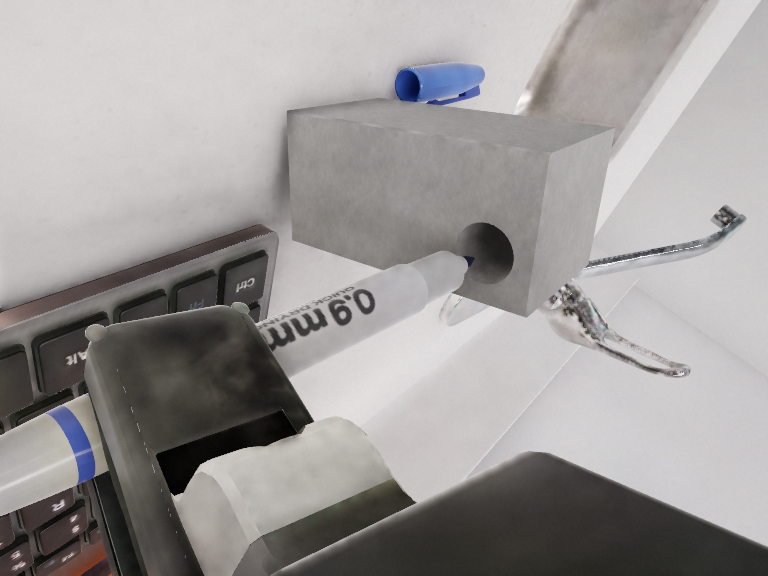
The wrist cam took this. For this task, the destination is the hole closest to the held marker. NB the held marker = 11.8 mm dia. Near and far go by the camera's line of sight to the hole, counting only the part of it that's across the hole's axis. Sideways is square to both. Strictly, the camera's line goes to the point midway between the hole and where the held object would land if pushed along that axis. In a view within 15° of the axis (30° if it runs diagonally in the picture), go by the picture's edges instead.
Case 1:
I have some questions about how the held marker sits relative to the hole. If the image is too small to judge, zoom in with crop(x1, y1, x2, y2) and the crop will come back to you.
crop(370, 150, 570, 350)
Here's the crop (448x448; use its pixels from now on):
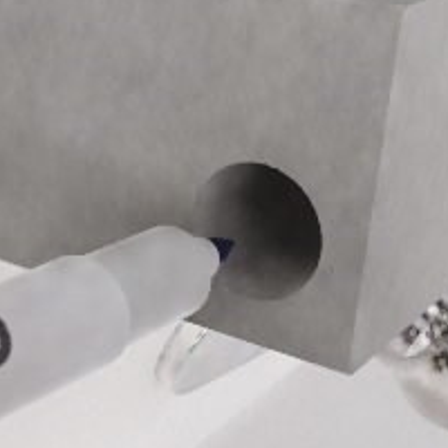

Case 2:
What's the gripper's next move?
Tilt the held marker's rear end 3° down in the image, pivoting on its leading end. Then push it straight in.

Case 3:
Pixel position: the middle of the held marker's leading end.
(232, 243)

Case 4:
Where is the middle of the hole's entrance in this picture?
(255, 232)

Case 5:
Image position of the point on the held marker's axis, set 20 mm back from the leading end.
(137, 286)

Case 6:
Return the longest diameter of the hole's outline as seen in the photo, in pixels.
145 px

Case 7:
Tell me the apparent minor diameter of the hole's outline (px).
123 px

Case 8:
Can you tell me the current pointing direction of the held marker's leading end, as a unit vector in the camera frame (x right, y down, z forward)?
[0.62, -0.27, 0.74]

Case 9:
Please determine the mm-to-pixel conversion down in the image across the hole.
8.5

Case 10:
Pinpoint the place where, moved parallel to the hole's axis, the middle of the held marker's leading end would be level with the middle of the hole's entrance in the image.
(242, 236)
